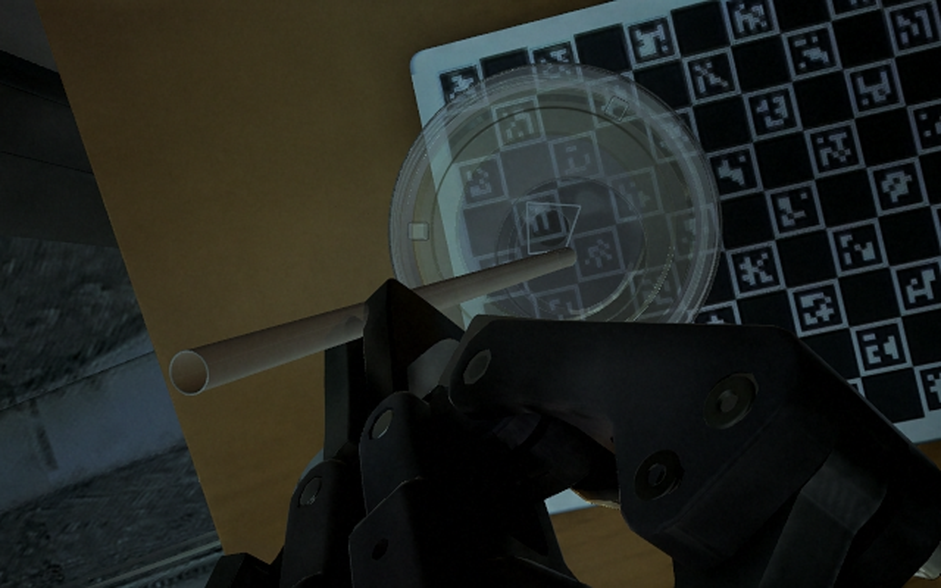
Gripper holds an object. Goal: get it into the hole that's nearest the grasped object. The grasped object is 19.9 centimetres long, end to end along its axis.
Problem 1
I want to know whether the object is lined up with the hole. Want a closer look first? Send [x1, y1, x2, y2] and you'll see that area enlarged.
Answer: [490, 160, 640, 310]
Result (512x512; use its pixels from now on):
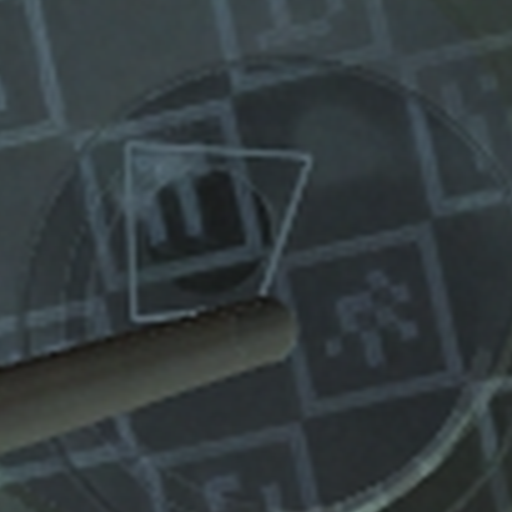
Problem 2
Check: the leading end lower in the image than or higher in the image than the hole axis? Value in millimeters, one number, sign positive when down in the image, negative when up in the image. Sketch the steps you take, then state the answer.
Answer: Leading end at (264, 329), hole at (207, 213)
Gap along the axis ≈ 2.7 mm
Pushed straight in, it lands at (266, 330)
Its miss has a component of 116.8 px down in the image
Scale that way ≈ 11.34 px/mm
Offset = 116.8 / 11.34 = 10.3 mm
Answer: 10.3
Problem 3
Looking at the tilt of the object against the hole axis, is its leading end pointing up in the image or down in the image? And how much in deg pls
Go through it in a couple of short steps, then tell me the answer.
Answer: Leading end at (264, 329)
50 mm back along its center line: (98, 379)
If it were straight, that would be at (216, 303)
The difference has a component of 74.9 px down in the image
At about 13.39 px/mm, that's 74.9 / 13.39 = 5.6 mm
Its back end leans asin(5.6 / 50) = 6° that way, so its leading end points up in the image
Answer: 6° up
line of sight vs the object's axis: 15°
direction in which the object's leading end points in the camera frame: [0.33, -0.11, 0.94]
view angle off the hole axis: 6°
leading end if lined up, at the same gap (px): (205, 211)
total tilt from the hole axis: 12°
